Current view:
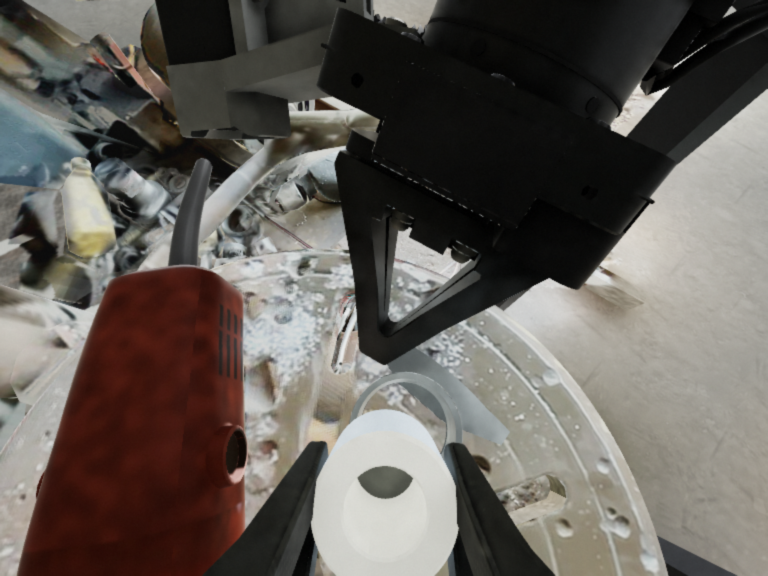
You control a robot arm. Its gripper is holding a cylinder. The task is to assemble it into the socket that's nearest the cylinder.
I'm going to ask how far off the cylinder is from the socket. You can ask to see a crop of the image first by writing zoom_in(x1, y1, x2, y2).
zoom_in(210, 256, 530, 576)
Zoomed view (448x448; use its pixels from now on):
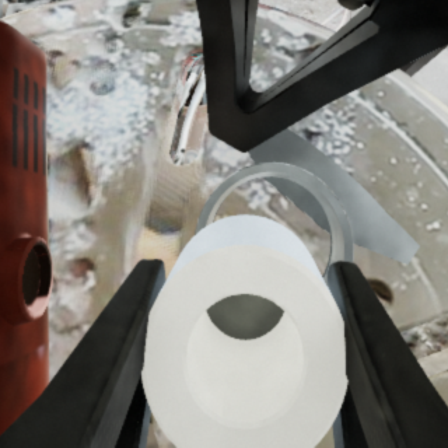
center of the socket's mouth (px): (273, 244)
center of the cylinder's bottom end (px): (245, 292)
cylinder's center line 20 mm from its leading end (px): (245, 328)
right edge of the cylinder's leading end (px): (320, 292)
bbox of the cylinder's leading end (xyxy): [171, 214, 319, 374]
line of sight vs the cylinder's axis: 17 degrees
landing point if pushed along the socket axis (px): (245, 288)
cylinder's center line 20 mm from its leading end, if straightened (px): (243, 309)
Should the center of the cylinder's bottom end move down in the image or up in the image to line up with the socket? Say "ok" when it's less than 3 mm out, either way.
up
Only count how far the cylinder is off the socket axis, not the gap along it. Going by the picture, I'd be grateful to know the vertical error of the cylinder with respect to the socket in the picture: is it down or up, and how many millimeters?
Down, 9.8 mm
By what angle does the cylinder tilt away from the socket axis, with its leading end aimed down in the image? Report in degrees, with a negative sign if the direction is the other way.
-9
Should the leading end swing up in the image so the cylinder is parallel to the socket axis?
no
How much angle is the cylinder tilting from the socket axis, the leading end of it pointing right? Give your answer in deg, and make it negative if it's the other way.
-1
